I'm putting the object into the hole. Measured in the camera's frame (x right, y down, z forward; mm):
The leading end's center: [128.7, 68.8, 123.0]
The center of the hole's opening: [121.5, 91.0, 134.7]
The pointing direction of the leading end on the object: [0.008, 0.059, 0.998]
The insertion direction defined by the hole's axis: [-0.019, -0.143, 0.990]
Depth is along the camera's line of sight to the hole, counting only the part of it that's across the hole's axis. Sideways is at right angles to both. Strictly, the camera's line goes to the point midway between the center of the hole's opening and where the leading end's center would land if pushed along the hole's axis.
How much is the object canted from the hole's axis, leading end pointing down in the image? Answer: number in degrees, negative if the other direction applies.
+8.3
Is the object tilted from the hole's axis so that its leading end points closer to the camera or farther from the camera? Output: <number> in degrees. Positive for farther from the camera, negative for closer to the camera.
+8.3
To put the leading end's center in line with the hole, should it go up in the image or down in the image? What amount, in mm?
Down, 23.1 mm
